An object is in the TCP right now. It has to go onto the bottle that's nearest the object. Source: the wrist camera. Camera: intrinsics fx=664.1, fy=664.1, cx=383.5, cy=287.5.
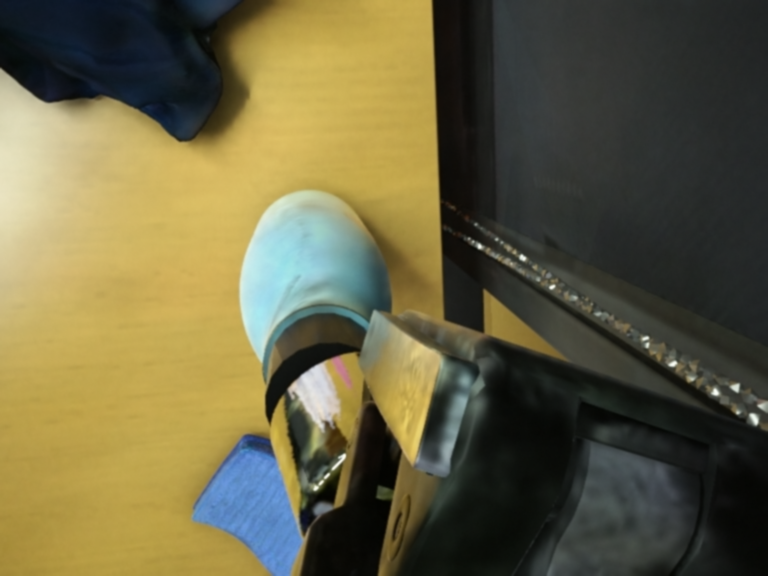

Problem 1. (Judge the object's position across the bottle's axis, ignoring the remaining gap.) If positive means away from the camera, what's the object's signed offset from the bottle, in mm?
-0.7 mm
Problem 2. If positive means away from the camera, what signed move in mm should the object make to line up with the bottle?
+0.7 mm
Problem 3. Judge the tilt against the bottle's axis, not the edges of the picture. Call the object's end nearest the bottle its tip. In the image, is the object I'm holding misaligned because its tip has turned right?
No
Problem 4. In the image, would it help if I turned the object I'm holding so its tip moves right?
Yes
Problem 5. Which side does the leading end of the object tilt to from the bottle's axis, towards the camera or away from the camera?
Towards
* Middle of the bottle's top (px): [329, 403]
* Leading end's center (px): [348, 417]
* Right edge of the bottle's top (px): [392, 392]
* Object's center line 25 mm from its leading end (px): [383, 490]
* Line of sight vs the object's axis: 44 deg
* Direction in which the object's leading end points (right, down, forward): [-0.35, -0.47, 0.81]
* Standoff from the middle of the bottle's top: 12.4 mm
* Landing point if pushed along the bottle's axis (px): [344, 398]
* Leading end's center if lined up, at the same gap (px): [331, 423]
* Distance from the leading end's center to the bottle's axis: 4.3 mm
